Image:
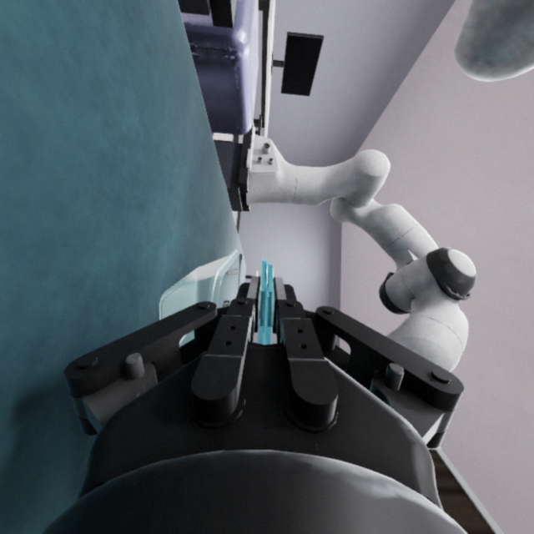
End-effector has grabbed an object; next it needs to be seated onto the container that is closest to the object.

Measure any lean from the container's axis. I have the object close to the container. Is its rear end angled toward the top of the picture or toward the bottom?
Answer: Top
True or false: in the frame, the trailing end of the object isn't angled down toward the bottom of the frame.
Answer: True
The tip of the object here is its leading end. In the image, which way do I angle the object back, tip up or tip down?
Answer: Tip up
